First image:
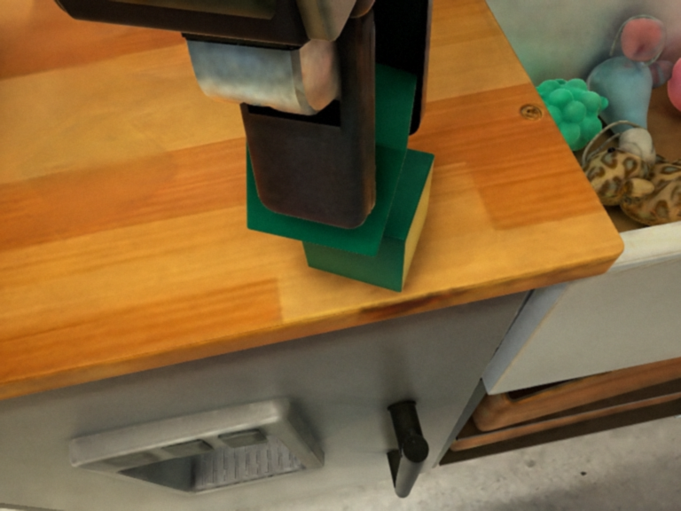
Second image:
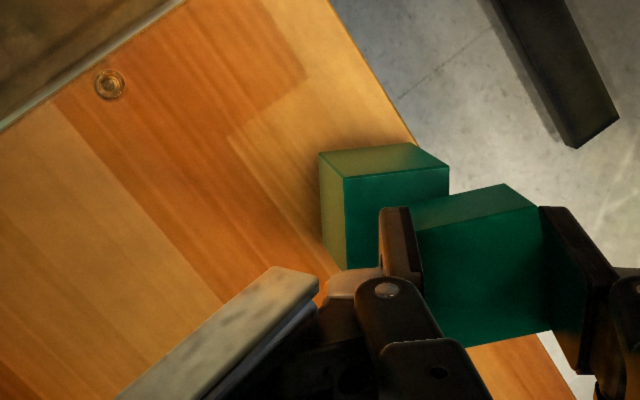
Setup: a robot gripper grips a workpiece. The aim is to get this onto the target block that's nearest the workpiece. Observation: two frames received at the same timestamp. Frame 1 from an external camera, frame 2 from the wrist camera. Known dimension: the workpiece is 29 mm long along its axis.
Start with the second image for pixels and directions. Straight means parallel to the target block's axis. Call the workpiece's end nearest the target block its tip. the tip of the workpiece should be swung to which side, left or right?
left

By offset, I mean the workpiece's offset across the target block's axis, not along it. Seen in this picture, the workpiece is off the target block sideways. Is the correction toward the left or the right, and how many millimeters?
Toward the left, 14.4 mm

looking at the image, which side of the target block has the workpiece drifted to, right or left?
right

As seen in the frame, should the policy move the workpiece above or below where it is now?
Above

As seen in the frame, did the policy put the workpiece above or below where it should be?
Below

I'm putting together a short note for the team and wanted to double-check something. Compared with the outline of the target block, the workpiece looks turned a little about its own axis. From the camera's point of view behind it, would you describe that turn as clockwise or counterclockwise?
Counterclockwise

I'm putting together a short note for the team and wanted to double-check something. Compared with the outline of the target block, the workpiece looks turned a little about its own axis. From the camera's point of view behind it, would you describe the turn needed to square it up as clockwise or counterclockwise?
Clockwise

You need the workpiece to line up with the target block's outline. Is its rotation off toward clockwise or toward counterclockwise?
It's off toward counterclockwise.

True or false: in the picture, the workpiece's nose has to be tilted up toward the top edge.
True

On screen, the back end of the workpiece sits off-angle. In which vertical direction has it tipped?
Up
